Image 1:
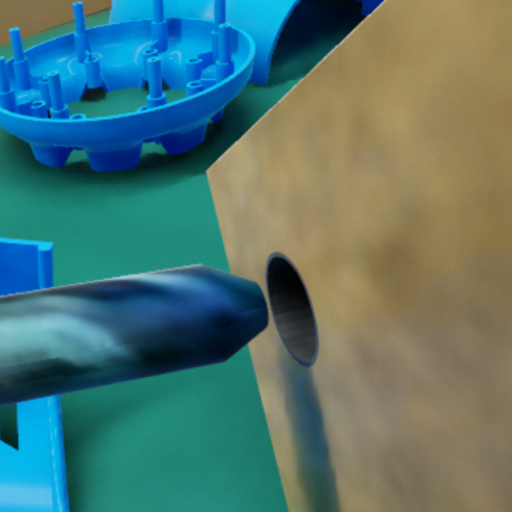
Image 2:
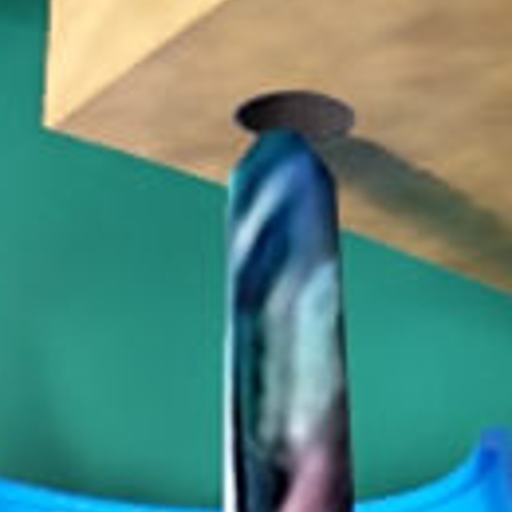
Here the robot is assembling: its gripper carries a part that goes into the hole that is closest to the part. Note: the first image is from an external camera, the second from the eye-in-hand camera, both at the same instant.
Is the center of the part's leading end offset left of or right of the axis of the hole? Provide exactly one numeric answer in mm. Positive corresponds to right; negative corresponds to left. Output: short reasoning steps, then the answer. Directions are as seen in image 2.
Leading end at (282, 139), hole at (294, 117)
Gap along the axis ≈ 3.2 mm
Pushed straight in, it lands at (281, 116)
Its miss has a component of 13.2 px left
Scale that way ≈ 8.81 px/mm
Offset = 13.2 / 8.81 = 1.5 mm
Answer: -1.5
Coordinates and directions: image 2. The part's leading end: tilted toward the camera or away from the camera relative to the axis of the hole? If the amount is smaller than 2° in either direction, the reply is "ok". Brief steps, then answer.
If it were straight, the part would be seen about 61° from end-on
It's seen about 55° from end-on
Its back end leans 61 - 55 = 6° toward the camera, so its leading end points away from the camera
Answer: away
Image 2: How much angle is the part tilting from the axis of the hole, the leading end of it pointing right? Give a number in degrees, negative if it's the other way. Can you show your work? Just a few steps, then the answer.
Leading end at (282, 139)
30 mm back along its center line: (287, 375)
If it were straight, that would be at (288, 385)
The difference has a component of 0.4 px left
At about 9.58 px/mm, that's 0.4 / 9.58 = 0.0 mm
Its back end leans asin(0.0 / 30) = 0° that way
Answer: 0
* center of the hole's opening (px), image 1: (290, 309)
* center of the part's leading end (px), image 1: (259, 304)
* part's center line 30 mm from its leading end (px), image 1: (8, 349)
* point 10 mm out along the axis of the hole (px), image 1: (207, 329)
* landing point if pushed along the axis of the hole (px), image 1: (285, 298)
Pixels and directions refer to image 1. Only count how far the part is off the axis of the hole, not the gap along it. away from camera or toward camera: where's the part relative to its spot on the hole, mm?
away from camera, 0.7 mm
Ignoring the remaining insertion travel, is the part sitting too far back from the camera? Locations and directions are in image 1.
Yes.
